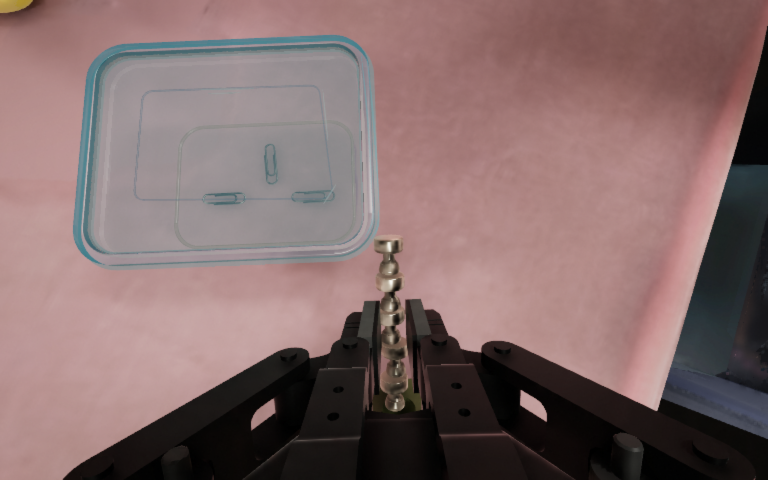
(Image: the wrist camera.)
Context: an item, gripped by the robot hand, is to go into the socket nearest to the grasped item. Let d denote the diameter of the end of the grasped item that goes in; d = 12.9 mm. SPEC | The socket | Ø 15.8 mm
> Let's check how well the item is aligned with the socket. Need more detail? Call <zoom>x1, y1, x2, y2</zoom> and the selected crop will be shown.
<zoom>330, 320, 470, 460</zoom>
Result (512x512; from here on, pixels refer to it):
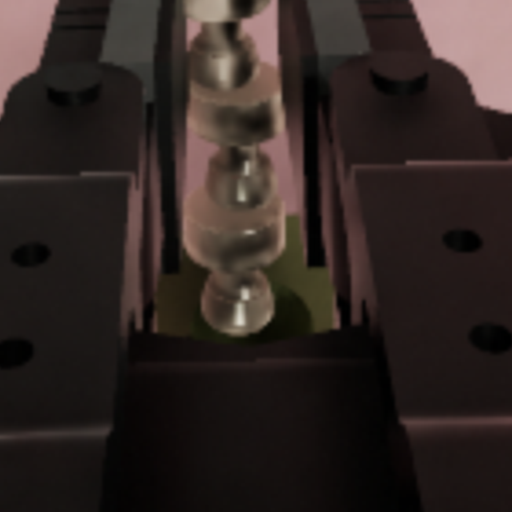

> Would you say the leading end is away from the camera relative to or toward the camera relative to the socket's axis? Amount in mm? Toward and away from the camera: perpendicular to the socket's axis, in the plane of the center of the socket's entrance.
0.0 mm

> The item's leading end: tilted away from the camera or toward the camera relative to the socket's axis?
toward

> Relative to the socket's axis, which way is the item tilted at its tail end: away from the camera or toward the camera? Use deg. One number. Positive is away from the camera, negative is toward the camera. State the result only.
12

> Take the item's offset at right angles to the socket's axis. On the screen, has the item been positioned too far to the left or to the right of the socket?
It has been positioned too far to the left.

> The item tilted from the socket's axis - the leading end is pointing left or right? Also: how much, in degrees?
0 deg

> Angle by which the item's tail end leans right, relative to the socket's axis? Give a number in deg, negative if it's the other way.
0

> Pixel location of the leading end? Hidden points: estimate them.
x=238, y=318

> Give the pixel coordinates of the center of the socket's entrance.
x=252, y=326

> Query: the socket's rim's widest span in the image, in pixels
122 px

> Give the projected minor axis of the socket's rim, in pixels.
101 px

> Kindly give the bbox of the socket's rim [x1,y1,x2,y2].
[191, 278, 313, 379]

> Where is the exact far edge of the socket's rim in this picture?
x=250, y=277

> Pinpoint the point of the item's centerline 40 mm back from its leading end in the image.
x=226, y=29

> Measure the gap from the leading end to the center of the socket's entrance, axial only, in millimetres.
1.5 mm

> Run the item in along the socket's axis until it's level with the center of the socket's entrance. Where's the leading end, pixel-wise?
x=238, y=326

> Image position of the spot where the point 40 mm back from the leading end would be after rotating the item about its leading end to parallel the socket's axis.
x=230, y=66

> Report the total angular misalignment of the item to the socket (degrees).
12 deg
